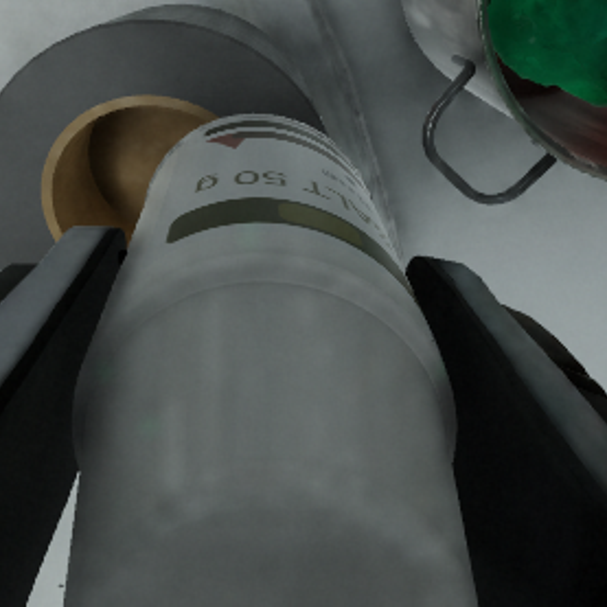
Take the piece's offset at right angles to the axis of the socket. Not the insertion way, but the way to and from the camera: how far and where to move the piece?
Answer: 11.4 mm farther from the camera
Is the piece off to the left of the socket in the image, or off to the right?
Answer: It's off to the right.
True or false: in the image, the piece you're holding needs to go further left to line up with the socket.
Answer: True
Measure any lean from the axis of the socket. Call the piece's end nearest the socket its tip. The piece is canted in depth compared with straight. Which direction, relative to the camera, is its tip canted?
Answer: Away from the camera
